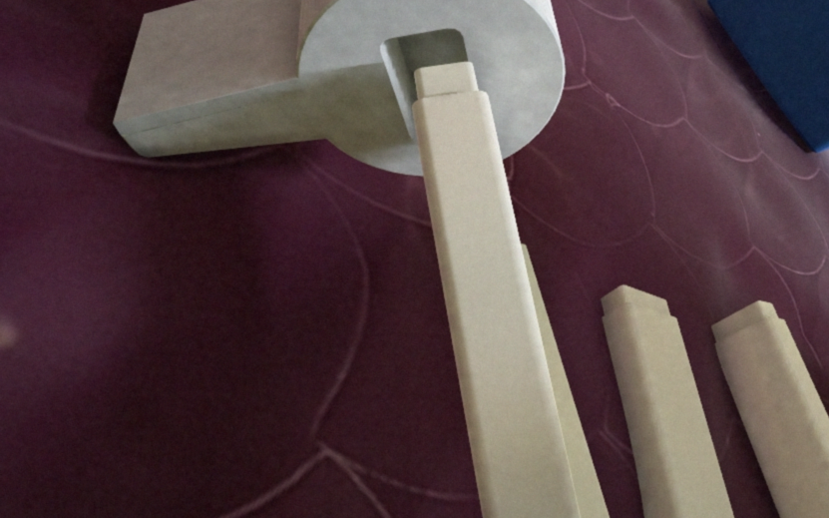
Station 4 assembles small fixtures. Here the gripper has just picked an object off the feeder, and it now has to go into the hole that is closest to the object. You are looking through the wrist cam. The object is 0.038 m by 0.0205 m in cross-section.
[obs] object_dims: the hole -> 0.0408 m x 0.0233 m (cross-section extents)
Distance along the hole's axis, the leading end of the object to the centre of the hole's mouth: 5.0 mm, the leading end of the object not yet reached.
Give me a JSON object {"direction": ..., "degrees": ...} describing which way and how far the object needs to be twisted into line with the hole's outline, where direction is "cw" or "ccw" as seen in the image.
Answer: {"direction": "ccw", "degrees": 7}
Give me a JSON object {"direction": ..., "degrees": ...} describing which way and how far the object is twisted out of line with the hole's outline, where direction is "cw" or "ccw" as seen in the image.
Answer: {"direction": "cw", "degrees": 7}
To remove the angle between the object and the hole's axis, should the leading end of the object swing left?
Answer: no
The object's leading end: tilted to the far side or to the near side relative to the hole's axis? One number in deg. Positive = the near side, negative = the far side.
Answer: 13
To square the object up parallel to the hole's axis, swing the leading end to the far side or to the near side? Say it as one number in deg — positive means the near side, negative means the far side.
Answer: -13
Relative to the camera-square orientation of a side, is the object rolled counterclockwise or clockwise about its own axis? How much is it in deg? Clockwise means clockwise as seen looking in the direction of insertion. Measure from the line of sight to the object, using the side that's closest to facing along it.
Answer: clockwise, 4°
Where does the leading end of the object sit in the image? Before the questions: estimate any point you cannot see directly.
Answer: (446, 100)
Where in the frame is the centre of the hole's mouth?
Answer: (434, 89)
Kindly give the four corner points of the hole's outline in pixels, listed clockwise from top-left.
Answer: (376, 40), (460, 25), (483, 131), (412, 143)
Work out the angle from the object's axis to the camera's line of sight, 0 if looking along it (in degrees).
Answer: 56°
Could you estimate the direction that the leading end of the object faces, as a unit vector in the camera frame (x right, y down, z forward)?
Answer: [-0.20, -0.92, 0.33]
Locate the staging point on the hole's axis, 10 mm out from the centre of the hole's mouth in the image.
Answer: (436, 113)
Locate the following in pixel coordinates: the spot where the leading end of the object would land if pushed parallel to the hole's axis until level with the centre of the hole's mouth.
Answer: (445, 88)
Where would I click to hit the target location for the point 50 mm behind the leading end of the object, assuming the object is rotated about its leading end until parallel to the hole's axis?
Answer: (458, 238)
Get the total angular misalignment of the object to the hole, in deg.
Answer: 14°
